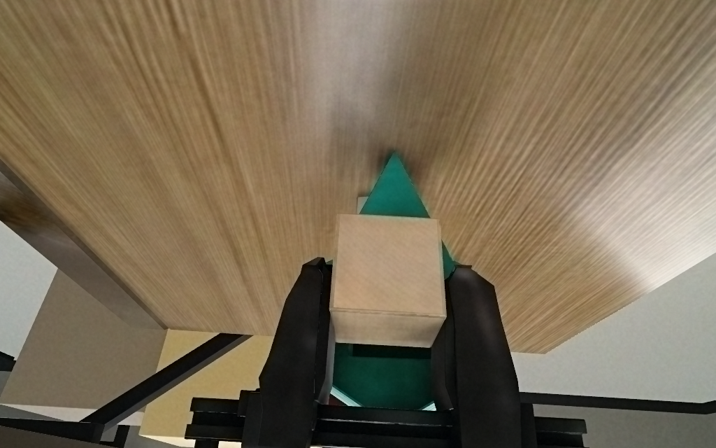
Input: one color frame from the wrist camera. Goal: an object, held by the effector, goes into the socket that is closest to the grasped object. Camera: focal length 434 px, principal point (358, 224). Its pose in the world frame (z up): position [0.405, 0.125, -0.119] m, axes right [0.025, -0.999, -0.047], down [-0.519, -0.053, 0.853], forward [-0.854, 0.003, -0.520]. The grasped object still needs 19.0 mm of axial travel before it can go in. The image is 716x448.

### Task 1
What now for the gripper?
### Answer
Swing the object's back end 4.2° left, pivoting on its leading end. Move the object 3.2 mm right and 1.6 mm farther from the camera. Then push it straight in.
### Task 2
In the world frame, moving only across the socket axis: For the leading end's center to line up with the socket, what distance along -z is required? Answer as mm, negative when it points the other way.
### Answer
1.7
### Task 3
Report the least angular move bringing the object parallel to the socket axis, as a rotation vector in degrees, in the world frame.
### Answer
[0, 0, 4]
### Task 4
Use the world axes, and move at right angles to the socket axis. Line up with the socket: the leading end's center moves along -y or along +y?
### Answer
-y
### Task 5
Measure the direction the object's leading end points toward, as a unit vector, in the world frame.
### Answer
[-1.00, -0.02, 0.00]
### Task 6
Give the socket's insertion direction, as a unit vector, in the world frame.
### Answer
[-1.00, -0.09, 0.00]
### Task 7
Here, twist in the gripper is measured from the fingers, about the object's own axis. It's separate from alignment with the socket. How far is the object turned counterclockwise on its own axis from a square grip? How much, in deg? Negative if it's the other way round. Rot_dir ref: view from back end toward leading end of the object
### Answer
0.0
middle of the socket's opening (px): (393, 316)
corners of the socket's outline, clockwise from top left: (352, 277), (435, 279), (438, 359), (347, 356)
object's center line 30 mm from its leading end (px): (390, 260)
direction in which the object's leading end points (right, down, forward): [-0.01, 0.52, 0.85]
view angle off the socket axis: 19.5°
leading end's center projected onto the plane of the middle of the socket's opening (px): (384, 320)
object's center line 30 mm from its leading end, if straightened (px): (382, 260)
